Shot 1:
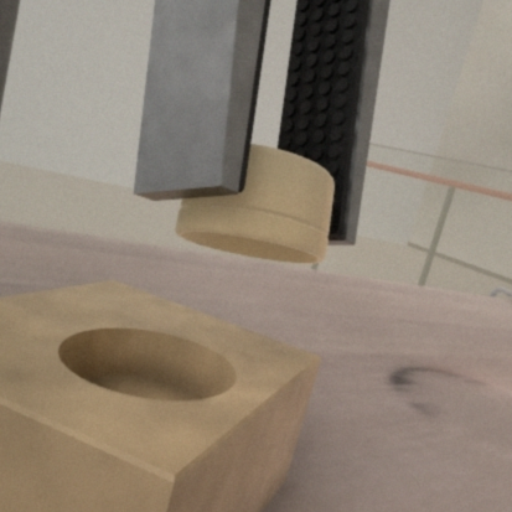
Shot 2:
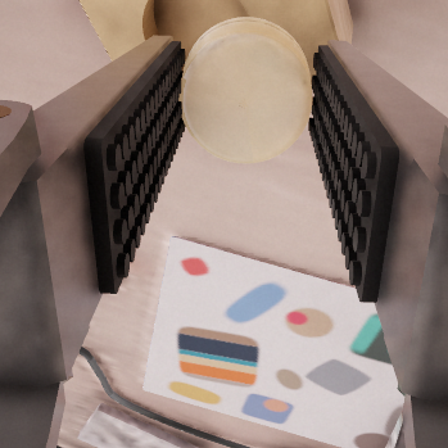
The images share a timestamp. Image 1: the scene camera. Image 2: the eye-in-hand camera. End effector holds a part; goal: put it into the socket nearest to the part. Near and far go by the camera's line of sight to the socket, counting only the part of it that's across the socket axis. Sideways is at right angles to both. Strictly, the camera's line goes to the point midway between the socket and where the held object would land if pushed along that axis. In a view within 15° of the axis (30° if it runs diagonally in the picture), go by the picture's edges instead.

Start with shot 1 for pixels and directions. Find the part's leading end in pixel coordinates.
(250, 248)
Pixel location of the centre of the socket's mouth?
(152, 360)
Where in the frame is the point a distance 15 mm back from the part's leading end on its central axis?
(264, 176)
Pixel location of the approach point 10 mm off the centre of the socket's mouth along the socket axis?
(164, 308)
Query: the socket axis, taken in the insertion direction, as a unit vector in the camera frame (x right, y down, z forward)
[-0.28, 0.95, 0.17]
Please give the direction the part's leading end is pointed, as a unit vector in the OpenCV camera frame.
[-0.16, 0.98, -0.11]
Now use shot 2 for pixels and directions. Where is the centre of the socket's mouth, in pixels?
(197, 35)
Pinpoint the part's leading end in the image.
(246, 82)
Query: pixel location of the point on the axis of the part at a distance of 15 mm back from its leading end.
(245, 101)
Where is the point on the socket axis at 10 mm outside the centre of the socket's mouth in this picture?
(188, 52)
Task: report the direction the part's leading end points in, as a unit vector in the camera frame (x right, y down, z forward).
[0.02, -0.50, 0.87]
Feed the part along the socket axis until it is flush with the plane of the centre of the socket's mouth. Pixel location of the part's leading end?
(261, 40)
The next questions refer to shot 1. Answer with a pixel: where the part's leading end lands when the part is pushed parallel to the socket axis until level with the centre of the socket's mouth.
(223, 351)
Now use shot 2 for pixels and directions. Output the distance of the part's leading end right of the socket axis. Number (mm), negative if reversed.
16.1
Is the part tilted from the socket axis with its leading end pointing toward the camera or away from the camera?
Away
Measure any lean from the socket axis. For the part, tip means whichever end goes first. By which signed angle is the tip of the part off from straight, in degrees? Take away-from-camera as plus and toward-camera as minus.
+16.7°
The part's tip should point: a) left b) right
b
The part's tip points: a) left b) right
a
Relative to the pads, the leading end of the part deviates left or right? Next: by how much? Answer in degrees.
Left, 0.3 degrees
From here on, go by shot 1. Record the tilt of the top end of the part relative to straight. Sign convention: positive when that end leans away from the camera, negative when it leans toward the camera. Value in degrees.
16.6°
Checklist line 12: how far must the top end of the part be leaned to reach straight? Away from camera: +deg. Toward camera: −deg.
-16.6°
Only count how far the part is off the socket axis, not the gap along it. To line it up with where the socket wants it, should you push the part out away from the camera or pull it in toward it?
Pull in
